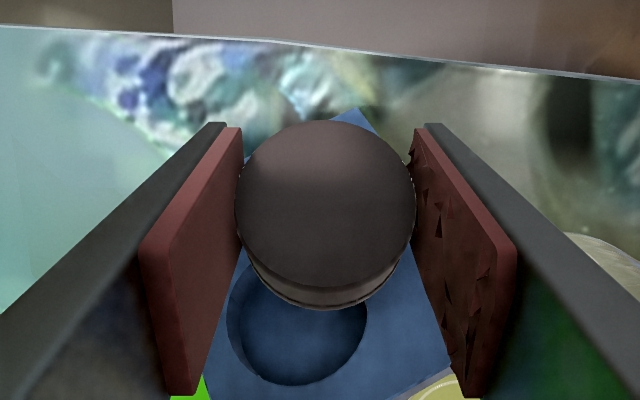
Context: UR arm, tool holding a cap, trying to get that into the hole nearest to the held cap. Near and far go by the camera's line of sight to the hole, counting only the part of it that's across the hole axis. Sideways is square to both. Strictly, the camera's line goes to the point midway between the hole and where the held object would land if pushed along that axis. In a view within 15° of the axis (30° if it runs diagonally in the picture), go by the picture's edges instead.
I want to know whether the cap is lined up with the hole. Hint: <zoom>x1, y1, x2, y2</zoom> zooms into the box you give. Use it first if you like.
<zoom>140, 20, 520, 400</zoom>
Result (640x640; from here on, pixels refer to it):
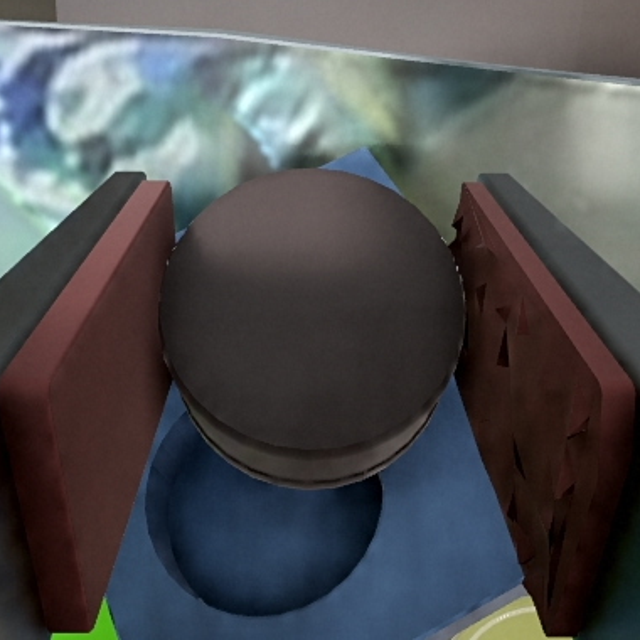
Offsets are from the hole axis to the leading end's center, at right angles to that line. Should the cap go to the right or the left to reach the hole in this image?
The left
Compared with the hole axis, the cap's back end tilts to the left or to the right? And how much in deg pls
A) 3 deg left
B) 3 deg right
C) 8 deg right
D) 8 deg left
B
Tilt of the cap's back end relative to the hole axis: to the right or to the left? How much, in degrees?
right, 3 deg
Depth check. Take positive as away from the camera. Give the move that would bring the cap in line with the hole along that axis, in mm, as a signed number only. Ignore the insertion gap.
-7
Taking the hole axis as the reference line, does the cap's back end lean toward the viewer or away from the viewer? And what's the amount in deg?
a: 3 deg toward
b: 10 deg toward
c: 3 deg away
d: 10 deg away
b
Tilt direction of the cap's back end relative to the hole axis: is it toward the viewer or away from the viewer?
toward
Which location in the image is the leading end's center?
[310, 356]
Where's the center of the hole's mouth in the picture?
[262, 486]
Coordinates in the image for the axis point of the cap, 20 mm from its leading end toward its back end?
[311, 295]
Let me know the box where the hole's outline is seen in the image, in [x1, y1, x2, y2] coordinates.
[145, 377, 382, 615]
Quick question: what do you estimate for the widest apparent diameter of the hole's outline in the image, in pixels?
246 px
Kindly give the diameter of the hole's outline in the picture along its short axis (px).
230 px
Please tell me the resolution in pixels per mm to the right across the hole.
7.1
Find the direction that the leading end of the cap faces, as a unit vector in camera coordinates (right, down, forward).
[0.00, 0.38, 0.93]
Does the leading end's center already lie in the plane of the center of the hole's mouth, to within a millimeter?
no
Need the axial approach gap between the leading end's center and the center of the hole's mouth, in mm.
18 mm
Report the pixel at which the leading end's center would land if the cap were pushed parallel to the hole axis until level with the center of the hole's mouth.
[323, 409]
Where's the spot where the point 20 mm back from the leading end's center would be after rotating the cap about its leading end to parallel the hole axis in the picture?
[289, 272]
